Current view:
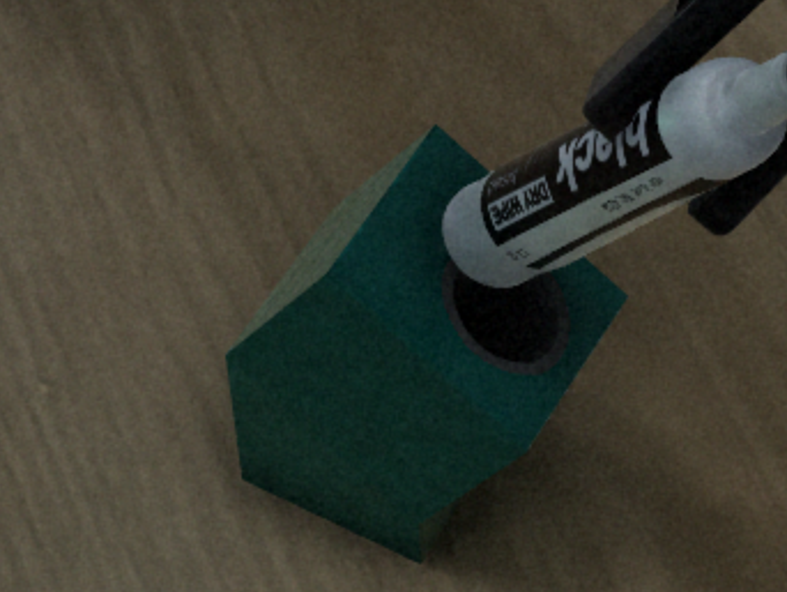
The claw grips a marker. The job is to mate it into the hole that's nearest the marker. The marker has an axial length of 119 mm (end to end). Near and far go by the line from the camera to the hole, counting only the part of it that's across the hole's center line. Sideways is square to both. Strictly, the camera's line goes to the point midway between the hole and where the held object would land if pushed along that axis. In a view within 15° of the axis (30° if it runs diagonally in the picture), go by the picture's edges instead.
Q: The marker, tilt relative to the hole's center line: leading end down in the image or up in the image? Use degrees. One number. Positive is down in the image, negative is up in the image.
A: -5
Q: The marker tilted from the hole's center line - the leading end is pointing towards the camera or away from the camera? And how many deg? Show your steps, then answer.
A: Leading end at (492, 235)
50 mm back along its center line: (619, 170)
If it were straight, that would be at (655, 110)
The difference has a component of 58.2 px towards the camera
At about 4.79 px/mm, that's 58.2 / 4.79 = 12.2 mm
Its back end leans asin(12.2 / 50) = 14° that way, so its leading end points away from the camera
Final answer: Away, 14°
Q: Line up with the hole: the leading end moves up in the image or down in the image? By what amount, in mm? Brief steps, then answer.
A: Leading end at (492, 235), hole at (505, 308)
Gap along the axis ≈ 4.8 mm
Pushed straight in, it lands at (477, 246)
Its miss has a component of 66.0 px up in the image
Scale that way ≈ 6.01 px/mm
Offset = 66.0 / 6.01 = 11.0 mm
Final answer: Down, 11.0 mm
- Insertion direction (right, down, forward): [-0.44, 0.39, 0.81]
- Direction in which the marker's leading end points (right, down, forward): [-0.31, 0.20, 0.93]
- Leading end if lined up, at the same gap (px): (520, 297)
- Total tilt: 15°
